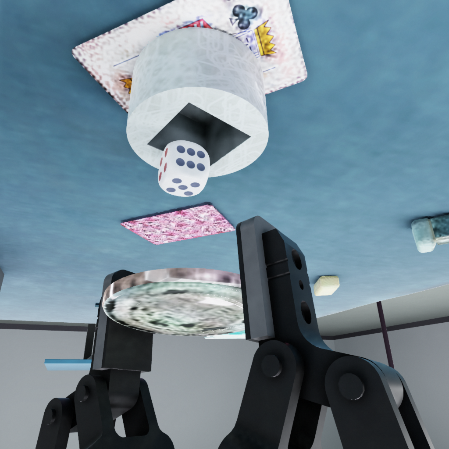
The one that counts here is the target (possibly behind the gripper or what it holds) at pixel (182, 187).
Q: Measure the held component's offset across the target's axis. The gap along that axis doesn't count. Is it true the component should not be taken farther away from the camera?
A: Yes
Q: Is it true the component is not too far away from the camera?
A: No
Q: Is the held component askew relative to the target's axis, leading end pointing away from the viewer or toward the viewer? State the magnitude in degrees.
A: Away, 8 degrees
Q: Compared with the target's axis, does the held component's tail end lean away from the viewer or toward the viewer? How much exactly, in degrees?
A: Toward, 8 degrees
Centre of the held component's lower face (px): (190, 303)
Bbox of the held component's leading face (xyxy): [103, 267, 275, 327]
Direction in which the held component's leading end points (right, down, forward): [-0.01, -0.84, 0.53]
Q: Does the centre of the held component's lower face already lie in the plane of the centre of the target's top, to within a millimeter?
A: No
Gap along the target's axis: 46.8 mm
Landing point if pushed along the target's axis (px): (193, 189)
